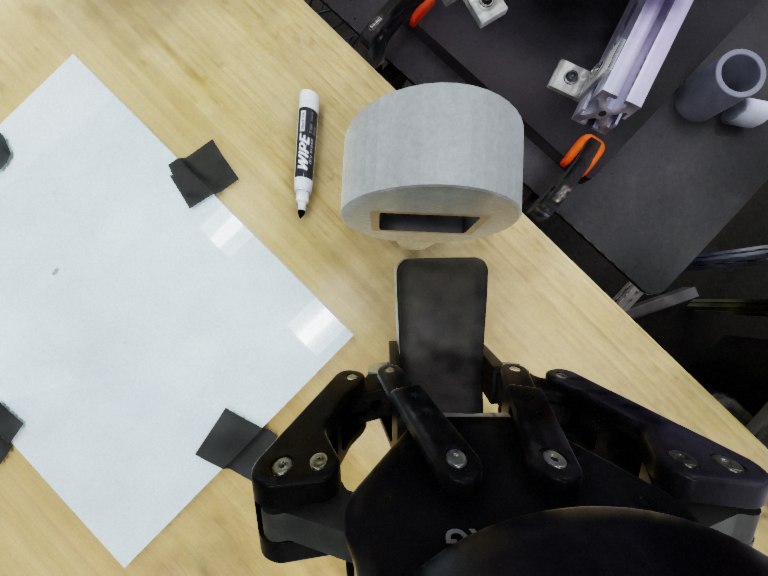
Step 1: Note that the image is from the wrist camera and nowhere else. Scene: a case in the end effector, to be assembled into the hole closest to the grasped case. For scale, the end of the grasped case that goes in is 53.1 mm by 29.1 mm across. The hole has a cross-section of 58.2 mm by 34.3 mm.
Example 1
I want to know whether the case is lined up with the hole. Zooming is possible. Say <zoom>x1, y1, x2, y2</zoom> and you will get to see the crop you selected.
<zoom>300, 120, 660, 480</zoom>
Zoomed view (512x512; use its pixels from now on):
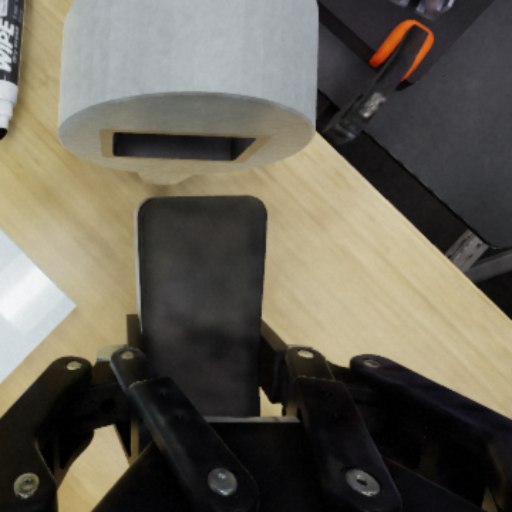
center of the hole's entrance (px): x=178, y=148
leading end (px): x=195, y=195
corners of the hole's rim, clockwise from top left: x=110, y=131, x=260, y=138, x=232, y=161, x=113, y=156
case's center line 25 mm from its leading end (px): x=195, y=252
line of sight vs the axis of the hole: 73°
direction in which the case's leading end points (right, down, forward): [-0.01, -1.00, -0.09]
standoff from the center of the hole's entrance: 20.4 mm
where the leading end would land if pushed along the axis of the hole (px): x=197, y=148
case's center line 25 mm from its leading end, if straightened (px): x=193, y=253

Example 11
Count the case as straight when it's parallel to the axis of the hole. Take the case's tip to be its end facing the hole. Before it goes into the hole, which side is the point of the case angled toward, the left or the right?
It's angled toward the left.

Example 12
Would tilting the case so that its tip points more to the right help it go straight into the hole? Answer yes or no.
yes

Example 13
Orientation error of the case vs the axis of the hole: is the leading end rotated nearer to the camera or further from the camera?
nearer

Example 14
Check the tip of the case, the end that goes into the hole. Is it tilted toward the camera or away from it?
Toward the camera

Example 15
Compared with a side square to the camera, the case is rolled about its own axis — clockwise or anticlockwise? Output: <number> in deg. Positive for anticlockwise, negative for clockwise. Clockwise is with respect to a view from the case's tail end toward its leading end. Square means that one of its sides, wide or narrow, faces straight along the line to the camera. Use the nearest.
-11
